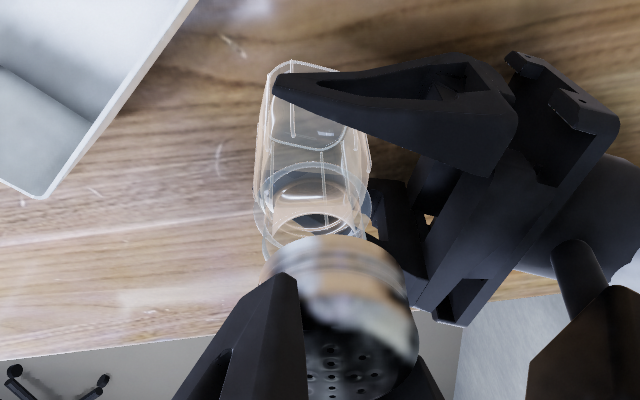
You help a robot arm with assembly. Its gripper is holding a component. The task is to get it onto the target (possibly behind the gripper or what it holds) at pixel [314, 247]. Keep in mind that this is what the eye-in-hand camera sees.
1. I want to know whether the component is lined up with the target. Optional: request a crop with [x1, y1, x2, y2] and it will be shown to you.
[180, 60, 500, 380]
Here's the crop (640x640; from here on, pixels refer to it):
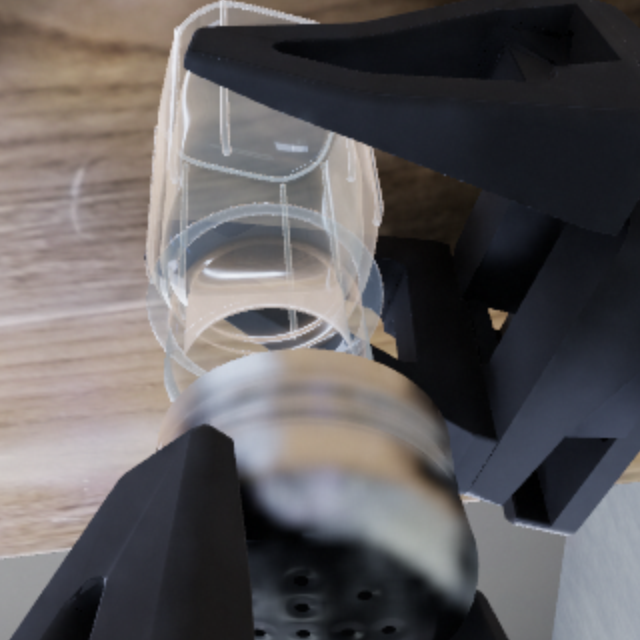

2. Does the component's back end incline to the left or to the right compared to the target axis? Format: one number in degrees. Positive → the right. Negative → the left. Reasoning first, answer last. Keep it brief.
Leading end at [303, 456]
20 mm back along its center line: [303, 619]
If it were straight, that would be at [318, 620]
The difference has a component of 14.2 px to the left
At about 10.54 px/mm, that's 14.2 / 10.54 = 1.3 mm
Its back end leans asin(1.3 / 20) = 4° that way, so its leading end points to the right
=> -4

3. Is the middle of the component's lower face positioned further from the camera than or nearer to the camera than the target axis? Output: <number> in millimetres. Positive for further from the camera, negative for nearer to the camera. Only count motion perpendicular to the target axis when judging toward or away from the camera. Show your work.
Leading end at [303, 456], target at [269, 375]
Gap along the axis ≈ 22.3 mm
Pushed straight on, it lands at [291, 329]
Its miss has a component of 44.6 px nearer to the camera
Scale that way ≈ 5.29 px/mm
Offset = 44.6 / 5.29 = 8.4 mm
=> -8.4

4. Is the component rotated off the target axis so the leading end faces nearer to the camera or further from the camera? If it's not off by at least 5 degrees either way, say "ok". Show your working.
Leading end at [303, 456]
20 mm back along its center line: [303, 619]
If it were straight, that would be at [318, 620]
The difference has a component of 1.6 px nearer to the camera
At about 5.67 px/mm, that's 1.6 / 5.67 = 0.3 mm
Its back end leans asin(0.3 / 20) = 1° that way, so its leading end points further from the camera
=> ok
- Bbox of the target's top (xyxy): [164, 294, 372, 445]
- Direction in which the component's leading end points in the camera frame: [0.02, -0.60, 0.80]
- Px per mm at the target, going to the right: 7.0
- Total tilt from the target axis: 4 degrees
